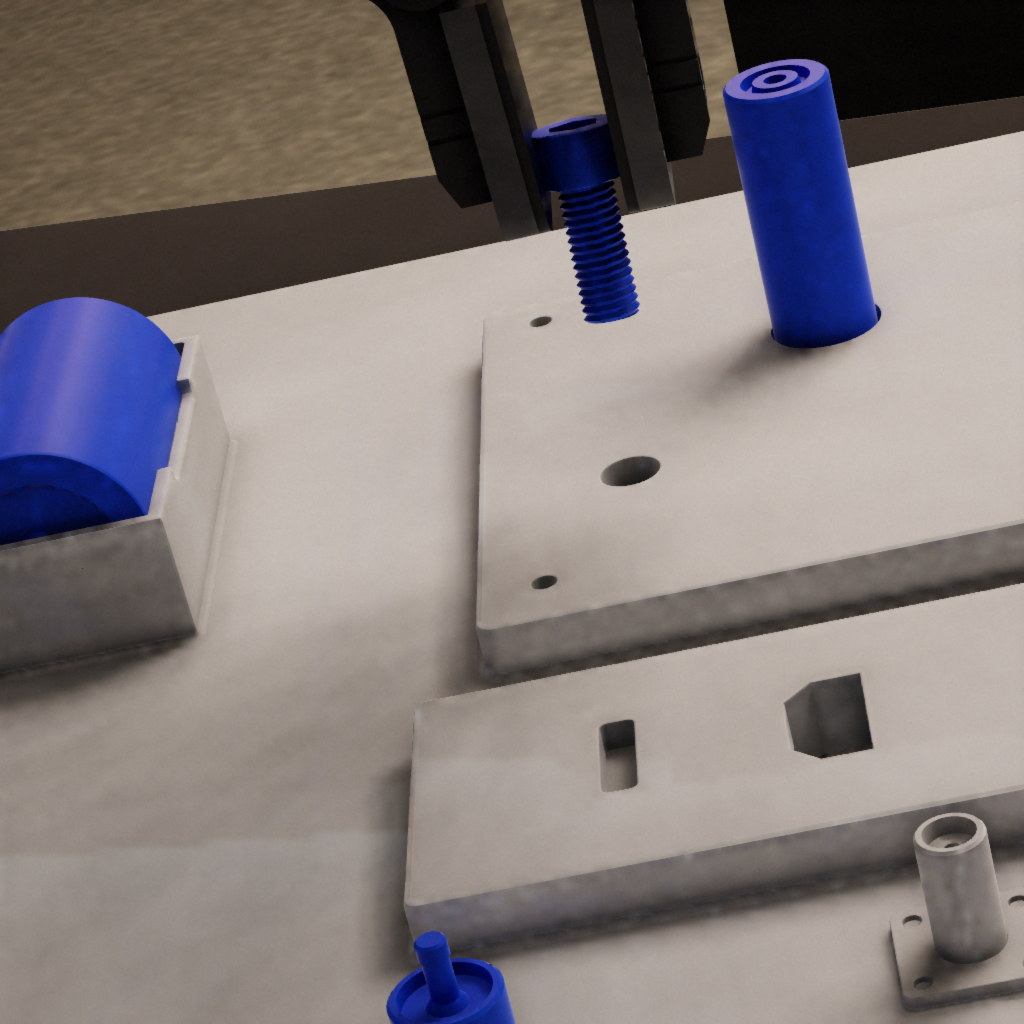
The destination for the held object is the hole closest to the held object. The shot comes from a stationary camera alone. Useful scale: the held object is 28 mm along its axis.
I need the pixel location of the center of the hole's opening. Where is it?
[629, 470]
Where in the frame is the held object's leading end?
[612, 315]
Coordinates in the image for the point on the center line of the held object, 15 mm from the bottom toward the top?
[591, 214]
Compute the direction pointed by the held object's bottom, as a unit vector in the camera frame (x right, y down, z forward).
[0.21, 0.94, 0.27]
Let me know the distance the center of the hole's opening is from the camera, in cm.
50.0 cm
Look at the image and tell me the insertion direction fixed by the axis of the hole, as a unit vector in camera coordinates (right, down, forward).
[0.22, 0.87, 0.44]
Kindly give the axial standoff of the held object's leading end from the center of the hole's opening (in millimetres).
26
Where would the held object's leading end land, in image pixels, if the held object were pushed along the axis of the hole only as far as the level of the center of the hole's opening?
[650, 474]
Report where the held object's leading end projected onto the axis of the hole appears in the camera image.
[592, 313]
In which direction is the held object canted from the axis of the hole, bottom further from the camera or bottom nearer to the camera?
nearer
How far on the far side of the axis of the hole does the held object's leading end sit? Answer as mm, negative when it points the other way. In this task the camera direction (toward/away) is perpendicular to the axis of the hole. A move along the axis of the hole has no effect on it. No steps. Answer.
-3
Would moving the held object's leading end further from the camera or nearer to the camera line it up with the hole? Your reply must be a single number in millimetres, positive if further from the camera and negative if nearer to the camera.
+3
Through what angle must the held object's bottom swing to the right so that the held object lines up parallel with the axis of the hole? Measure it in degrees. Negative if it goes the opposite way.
+1
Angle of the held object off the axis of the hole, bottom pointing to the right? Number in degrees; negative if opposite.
-1
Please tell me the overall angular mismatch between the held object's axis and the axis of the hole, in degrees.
11
